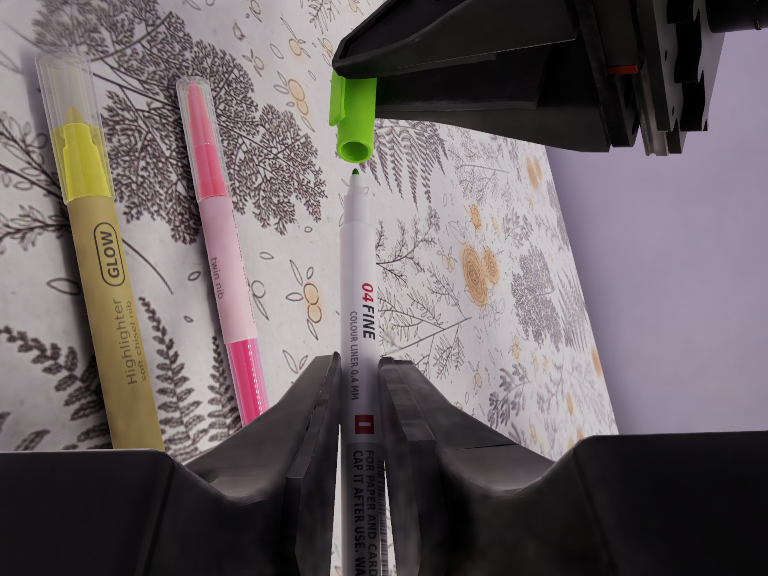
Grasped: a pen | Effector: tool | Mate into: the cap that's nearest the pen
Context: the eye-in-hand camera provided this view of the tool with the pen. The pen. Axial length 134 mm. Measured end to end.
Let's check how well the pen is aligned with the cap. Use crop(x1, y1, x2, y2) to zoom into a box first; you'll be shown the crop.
crop(270, 130, 420, 280)
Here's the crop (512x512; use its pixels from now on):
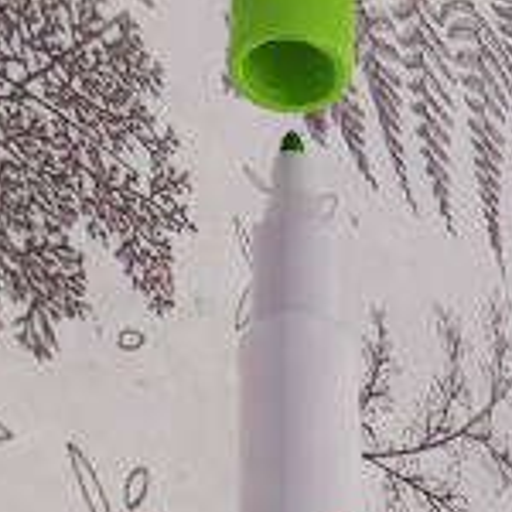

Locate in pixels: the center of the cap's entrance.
[288, 72]

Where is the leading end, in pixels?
[291, 131]

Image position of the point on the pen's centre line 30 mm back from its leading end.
[298, 410]

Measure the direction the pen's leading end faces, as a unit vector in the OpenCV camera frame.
[-0.04, -0.87, 0.49]

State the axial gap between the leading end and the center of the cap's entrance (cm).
0.31 cm

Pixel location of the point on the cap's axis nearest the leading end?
[286, 99]

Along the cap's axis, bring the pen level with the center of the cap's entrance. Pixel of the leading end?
[293, 104]

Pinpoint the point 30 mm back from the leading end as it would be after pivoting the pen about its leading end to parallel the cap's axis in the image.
[273, 412]

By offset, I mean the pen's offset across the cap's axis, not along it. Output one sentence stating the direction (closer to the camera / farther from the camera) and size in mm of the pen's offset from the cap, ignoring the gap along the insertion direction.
The pen is 4.3 mm farther from the camera.

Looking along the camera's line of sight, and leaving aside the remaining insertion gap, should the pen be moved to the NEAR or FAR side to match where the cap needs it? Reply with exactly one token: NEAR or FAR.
NEAR

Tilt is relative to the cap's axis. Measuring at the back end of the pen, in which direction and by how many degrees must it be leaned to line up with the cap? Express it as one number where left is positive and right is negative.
+4°

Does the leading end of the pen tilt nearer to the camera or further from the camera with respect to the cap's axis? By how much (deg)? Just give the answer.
Further, 1 deg
